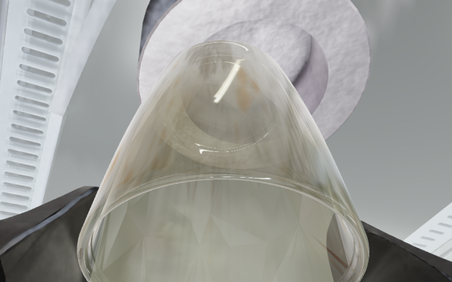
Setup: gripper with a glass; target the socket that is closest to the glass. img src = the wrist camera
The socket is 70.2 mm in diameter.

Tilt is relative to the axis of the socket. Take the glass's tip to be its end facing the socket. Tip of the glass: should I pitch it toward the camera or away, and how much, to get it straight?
Toward, 2°
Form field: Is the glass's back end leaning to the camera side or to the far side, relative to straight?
The back end leans 2° to the camera side.
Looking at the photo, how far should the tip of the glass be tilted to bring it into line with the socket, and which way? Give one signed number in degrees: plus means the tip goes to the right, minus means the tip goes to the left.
-5°
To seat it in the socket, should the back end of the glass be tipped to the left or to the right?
right
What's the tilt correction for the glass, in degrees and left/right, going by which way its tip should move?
5° left
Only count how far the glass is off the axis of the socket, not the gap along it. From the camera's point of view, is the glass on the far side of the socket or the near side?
The near side
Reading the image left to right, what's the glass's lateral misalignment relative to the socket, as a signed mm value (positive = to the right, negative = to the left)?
-15 mm
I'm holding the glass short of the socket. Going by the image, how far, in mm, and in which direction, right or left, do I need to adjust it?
15 mm, right
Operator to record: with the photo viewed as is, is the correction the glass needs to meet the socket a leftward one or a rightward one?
Rightward
